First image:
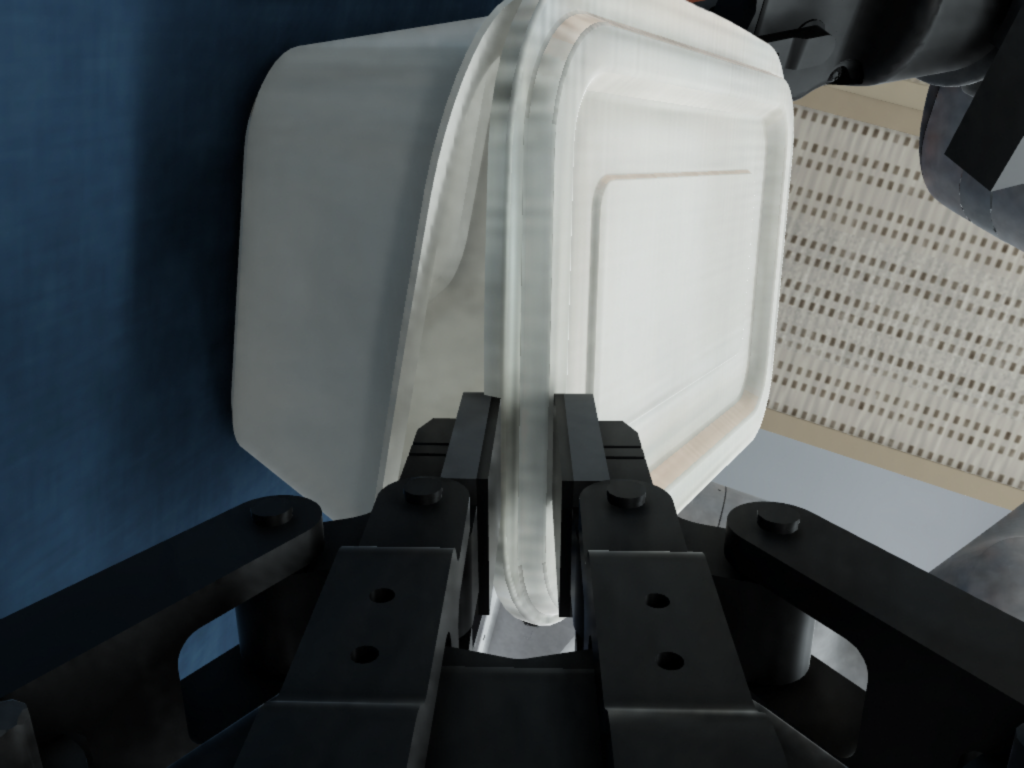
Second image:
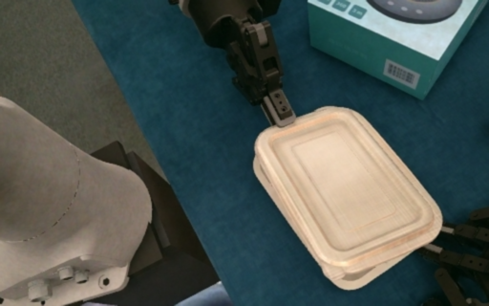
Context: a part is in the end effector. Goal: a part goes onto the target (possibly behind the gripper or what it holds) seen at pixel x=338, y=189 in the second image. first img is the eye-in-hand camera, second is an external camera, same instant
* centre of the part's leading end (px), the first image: (672, 282)
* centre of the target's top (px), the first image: (538, 246)
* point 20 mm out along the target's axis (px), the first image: (611, 268)
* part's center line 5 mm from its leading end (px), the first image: (691, 284)
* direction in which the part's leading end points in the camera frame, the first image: [-0.87, -0.14, 0.47]
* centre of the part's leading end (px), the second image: (340, 179)
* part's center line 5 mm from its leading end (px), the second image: (341, 176)
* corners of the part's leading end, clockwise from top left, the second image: (244, 136), (349, 102), (459, 231), (328, 286)
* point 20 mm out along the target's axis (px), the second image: (339, 184)
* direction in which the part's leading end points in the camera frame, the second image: [0.05, 0.66, 0.75]
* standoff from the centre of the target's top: 36.0 mm
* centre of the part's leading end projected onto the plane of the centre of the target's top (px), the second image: (340, 190)
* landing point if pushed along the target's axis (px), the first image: (540, 242)
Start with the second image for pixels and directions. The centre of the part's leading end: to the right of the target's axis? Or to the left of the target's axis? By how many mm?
1.3 mm right
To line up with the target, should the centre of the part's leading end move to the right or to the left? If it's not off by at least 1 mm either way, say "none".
left
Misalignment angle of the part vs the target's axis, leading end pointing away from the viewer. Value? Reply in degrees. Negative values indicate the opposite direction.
-20.0
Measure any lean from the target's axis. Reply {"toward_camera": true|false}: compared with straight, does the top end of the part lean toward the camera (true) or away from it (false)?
{"toward_camera": false}
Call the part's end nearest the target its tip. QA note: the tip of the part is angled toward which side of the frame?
Left
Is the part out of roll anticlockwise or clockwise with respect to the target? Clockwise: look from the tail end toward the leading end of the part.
clockwise
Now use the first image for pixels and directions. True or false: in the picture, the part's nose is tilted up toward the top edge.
False
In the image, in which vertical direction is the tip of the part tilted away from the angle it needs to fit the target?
Down
